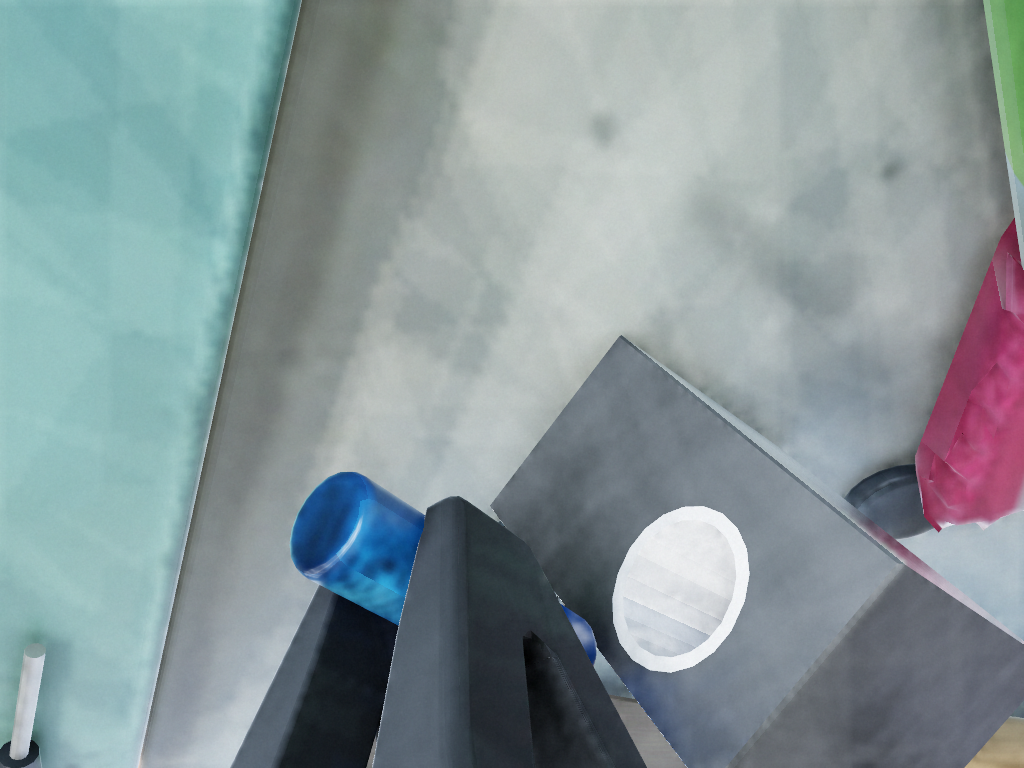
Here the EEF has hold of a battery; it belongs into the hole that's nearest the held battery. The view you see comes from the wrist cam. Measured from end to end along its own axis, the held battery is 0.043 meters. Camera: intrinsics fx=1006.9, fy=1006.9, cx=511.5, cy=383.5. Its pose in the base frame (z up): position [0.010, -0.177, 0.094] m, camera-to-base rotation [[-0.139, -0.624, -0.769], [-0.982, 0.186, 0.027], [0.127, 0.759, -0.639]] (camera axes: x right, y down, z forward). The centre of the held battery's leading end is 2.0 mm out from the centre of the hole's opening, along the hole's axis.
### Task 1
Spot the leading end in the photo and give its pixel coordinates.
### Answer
[564, 659]

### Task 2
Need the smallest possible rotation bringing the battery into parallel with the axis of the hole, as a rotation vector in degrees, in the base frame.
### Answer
[0, 0, 9]

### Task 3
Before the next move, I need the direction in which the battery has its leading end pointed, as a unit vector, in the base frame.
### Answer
[-0.90, -0.44, 0.00]

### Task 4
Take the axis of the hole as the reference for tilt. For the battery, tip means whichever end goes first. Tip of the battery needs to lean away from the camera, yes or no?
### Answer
No

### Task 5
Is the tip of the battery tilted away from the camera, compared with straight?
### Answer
Yes

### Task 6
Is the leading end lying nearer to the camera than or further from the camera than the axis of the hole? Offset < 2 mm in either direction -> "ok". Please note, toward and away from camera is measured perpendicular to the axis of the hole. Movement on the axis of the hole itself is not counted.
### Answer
further

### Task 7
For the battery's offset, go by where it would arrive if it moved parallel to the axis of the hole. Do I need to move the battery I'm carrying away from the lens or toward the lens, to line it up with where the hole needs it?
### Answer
I need to move it toward the lens.

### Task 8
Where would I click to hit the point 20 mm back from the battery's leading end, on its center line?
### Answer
[467, 605]

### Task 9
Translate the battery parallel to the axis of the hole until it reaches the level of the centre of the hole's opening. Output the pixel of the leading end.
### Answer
[575, 663]

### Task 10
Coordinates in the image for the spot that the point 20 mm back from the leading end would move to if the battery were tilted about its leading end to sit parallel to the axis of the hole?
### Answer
[445, 616]

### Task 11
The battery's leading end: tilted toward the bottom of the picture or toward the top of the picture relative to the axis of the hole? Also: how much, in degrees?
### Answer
6 degrees down

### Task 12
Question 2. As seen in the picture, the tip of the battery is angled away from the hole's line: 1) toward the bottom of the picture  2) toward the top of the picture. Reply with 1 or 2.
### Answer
1

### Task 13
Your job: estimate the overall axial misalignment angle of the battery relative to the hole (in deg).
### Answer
9
